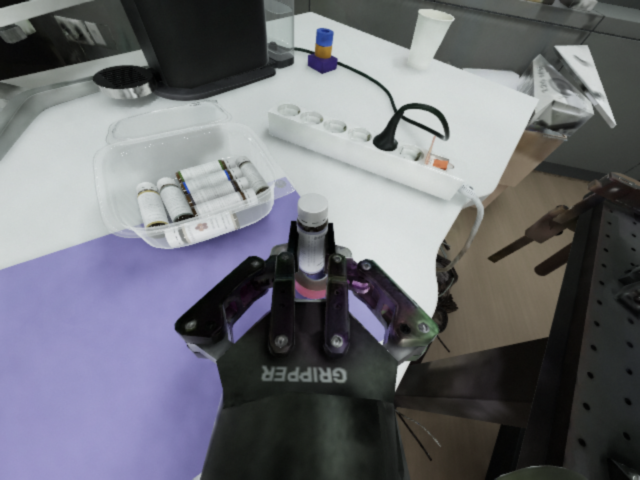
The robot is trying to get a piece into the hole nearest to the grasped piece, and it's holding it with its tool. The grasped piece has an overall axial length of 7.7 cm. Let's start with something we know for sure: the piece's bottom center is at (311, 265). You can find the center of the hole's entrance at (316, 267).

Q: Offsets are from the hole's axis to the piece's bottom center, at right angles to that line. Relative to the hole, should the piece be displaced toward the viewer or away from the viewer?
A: Away from the viewer

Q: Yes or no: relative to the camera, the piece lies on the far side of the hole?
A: No

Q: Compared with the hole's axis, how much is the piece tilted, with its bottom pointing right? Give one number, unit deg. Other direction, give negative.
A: 4

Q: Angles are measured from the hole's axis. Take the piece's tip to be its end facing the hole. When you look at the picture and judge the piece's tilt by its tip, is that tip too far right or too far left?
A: The tip is too far right.

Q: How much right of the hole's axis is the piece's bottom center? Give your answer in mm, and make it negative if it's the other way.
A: -5

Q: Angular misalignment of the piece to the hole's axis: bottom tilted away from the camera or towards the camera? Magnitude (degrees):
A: towards, 6 degrees
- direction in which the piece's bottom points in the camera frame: [-0.04, 0.64, 0.76]
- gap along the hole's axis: 27 mm
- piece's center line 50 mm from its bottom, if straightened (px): (316, 235)
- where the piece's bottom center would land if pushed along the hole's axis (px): (309, 277)
